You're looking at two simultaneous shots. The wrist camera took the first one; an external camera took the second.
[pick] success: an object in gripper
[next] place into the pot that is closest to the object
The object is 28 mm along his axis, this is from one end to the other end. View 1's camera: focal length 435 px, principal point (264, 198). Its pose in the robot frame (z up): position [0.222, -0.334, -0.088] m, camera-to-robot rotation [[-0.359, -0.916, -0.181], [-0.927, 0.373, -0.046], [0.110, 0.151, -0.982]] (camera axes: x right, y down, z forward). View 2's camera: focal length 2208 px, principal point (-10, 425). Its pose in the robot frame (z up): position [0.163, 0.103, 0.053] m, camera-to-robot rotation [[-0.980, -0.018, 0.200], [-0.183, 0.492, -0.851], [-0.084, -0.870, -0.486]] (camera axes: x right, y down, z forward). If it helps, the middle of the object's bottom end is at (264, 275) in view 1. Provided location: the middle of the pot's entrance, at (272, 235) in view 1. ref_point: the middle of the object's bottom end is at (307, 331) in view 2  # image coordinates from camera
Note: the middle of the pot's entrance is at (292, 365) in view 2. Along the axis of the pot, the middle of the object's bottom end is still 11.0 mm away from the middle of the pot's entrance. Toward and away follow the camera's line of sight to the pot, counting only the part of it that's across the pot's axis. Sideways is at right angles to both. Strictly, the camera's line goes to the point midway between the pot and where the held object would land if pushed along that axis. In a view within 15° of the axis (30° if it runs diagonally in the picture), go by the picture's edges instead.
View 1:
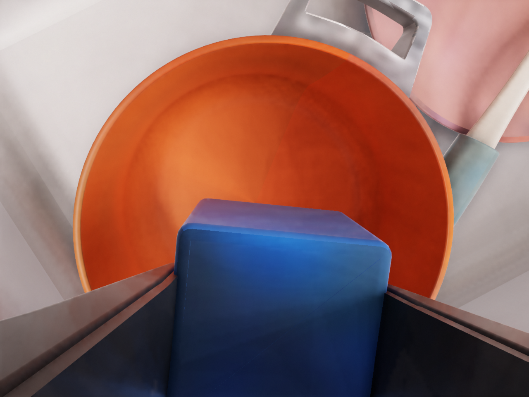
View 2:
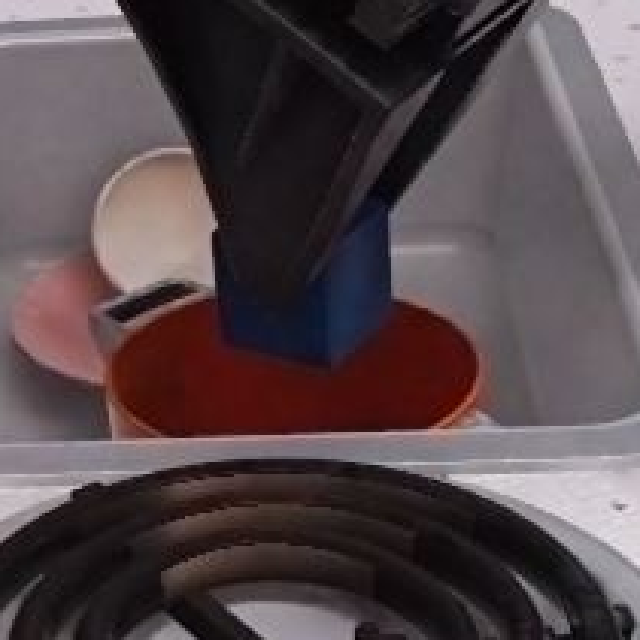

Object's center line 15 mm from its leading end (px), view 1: (269, 303)
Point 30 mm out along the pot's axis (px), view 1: (297, 281)
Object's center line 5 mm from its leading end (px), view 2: (306, 311)
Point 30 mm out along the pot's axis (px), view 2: (289, 244)
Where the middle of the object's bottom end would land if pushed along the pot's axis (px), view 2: (308, 375)
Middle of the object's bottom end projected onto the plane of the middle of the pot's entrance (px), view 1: (259, 258)
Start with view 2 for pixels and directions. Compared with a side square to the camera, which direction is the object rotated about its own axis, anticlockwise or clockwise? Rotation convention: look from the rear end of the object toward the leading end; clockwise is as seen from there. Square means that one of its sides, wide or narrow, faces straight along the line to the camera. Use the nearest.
Clockwise
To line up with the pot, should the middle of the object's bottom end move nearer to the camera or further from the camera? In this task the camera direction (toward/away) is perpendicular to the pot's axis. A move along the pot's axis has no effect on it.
Further
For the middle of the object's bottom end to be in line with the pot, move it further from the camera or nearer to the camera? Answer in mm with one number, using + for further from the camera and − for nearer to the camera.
4.8
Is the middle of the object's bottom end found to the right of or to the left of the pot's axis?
Right
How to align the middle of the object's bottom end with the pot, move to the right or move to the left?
Left
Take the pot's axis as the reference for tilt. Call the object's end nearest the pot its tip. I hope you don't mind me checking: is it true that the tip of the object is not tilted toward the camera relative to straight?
Yes
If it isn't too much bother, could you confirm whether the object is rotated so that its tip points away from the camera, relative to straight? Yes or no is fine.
Yes
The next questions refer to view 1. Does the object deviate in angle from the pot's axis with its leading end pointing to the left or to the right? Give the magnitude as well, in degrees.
3° right
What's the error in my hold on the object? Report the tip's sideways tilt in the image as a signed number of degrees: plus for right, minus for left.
3°
